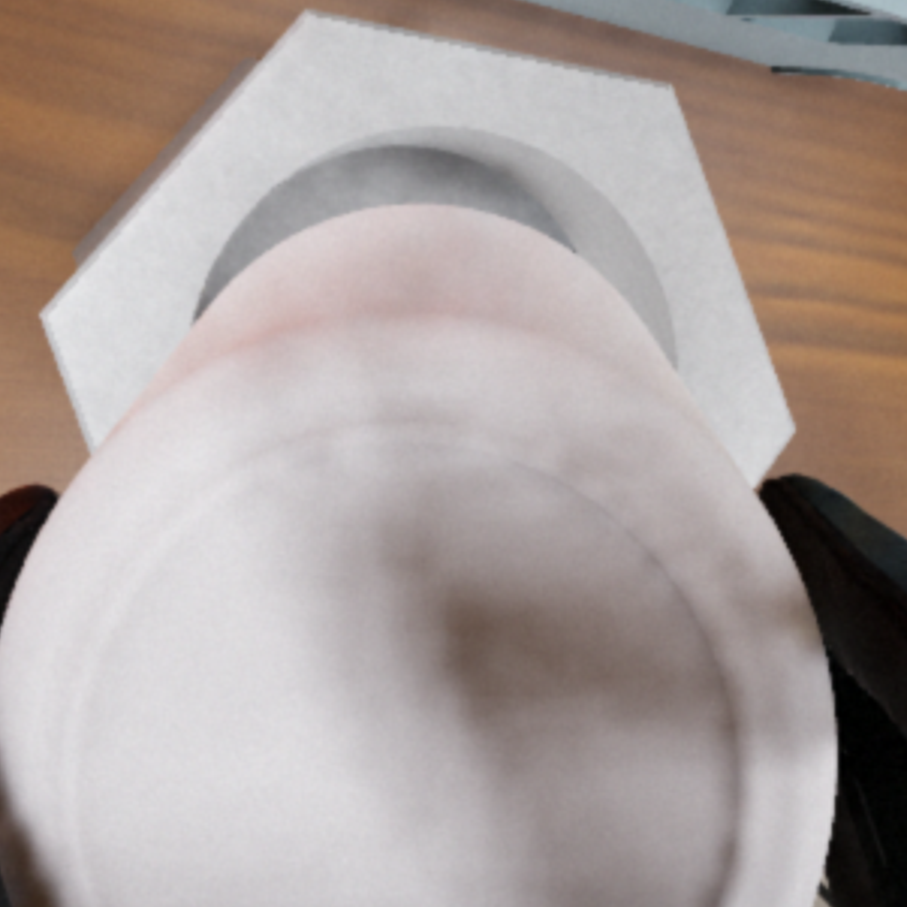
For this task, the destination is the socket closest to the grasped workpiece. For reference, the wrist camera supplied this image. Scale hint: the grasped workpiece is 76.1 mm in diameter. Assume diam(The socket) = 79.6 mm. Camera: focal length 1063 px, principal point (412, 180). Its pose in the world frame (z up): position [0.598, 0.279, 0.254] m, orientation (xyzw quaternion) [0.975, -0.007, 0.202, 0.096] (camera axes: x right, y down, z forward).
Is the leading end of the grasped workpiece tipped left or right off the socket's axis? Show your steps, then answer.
Leading end at (419, 472)
50 mm back along its center line: (415, 590)
If it were straight, that would be at (512, 585)
The difference has a component of 95.6 px left
At about 10.25 px/mm, that's 95.6 / 10.25 = 9.3 mm
Its tail end leans asin(9.3 / 50) = 11° that way, so its leading end points right
Answer: Right

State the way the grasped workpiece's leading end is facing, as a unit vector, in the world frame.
[0.40, -0.24, -0.88]

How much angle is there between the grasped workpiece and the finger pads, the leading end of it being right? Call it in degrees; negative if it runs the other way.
+1

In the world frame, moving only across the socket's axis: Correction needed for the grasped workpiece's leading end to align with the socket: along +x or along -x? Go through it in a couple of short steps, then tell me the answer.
Move right ≈ 6.3 mm, along [0.97, -0.02, 0.24]
Move down in the image ≈ -11.3 mm, along [-0.07, -0.97, 0.23]
x: 6.3 × 0.97 + -11.3 × -0.07 = 6.9 mm
Answer: +x

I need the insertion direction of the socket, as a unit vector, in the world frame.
[0.22, -0.24, -0.94]

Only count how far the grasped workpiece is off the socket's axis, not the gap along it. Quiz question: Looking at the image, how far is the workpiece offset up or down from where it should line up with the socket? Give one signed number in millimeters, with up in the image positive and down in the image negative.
-11.3 mm

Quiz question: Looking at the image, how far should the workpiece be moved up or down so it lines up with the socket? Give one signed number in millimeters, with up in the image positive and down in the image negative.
+11.3 mm

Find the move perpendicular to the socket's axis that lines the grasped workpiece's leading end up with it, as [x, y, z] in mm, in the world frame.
[7.0, 10.8, -1.1]
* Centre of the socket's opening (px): (440, 376)
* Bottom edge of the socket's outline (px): (441, 633)
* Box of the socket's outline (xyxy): [184, 126, 676, 631]
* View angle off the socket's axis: 14 degrees
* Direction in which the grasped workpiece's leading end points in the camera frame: [0.01, 0.05, 1.00]

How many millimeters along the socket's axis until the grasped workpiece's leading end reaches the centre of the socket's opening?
Hard to tell when looking along the axis: about 10 to 28 mm. A look from the side would settle it.
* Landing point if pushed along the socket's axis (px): (401, 449)
